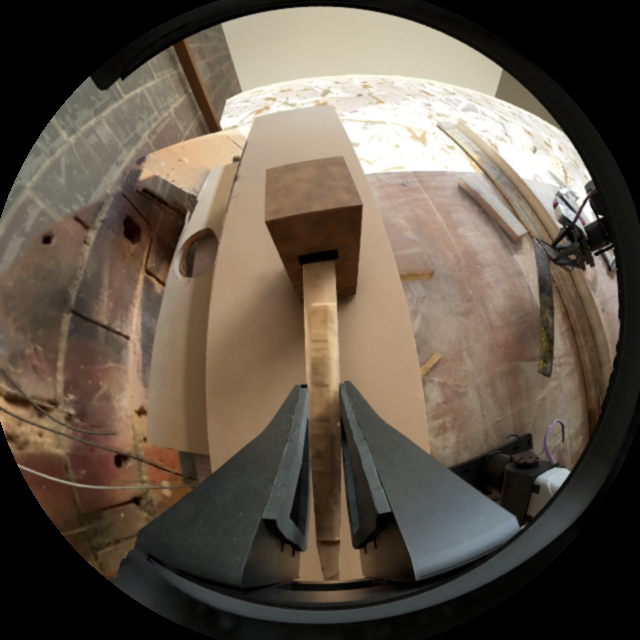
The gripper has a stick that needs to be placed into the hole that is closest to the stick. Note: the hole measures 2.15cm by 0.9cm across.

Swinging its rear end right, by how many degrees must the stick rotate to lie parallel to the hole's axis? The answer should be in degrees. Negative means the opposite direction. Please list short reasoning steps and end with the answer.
Leading end at (319, 262)
50 mm back along its center line: (324, 358)
If it were straight, that would be at (334, 356)
The difference has a component of 9.8 px left
At about 2.25 px/mm, that's 9.8 / 2.25 = 4.4 mm
Its rear end leans asin(4.4 / 50) = 5° that way, so its leading end points right
Answer: +5
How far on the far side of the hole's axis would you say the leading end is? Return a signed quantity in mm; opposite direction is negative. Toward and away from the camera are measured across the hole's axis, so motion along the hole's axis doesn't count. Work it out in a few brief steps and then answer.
Leading end at (319, 262), hole at (318, 257)
Gap along the axis ≈ 2.3 mm
Pushed straight in, it lands at (318, 259)
Its miss has a component of 2.1 px to the far side
Scale that way ≈ 1.09 px/mm
Offset = 2.1 / 1.09 = 1.9 mm
Answer: +1.9
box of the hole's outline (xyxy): [296, 248, 338, 265]
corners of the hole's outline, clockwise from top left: (296, 255), (338, 248), (338, 258), (299, 265)
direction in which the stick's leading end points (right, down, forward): [-0.05, -0.94, 0.33]
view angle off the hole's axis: 54 deg
